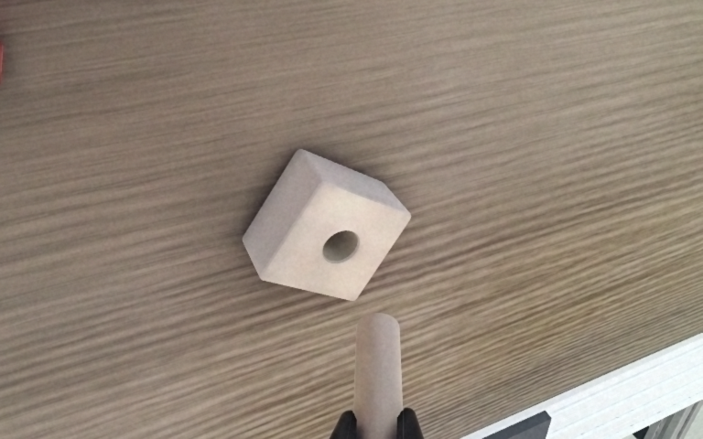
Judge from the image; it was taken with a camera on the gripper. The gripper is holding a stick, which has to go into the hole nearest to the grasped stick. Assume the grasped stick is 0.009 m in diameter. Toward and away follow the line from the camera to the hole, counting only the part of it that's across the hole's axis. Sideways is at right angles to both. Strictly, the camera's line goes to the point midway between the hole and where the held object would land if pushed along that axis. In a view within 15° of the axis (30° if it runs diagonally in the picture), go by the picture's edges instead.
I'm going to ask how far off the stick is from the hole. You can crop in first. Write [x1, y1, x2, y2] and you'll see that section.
[210, 129, 520, 439]
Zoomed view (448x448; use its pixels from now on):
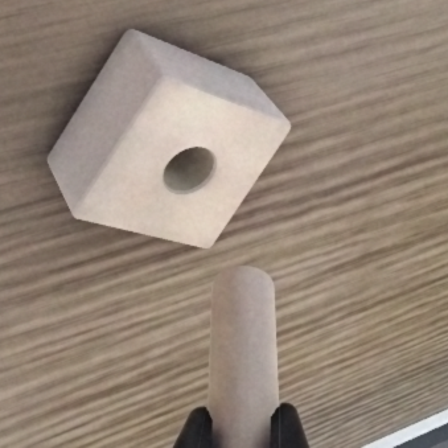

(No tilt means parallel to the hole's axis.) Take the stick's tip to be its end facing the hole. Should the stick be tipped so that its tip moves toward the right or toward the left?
Its tip should move toward the left.

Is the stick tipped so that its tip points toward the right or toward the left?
Its tip points toward the right.

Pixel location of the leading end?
(242, 285)

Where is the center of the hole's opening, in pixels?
(190, 172)

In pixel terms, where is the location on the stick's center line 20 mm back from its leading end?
(243, 406)

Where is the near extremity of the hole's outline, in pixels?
(179, 154)

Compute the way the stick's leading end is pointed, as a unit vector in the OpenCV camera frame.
[0.03, -0.63, 0.78]

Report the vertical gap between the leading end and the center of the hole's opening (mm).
26.3 mm

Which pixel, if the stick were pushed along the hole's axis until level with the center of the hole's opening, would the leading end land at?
(173, 177)

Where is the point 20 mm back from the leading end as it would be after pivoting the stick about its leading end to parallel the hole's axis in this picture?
(311, 392)

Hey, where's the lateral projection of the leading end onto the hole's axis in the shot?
(262, 278)

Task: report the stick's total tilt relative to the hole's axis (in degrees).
26 degrees
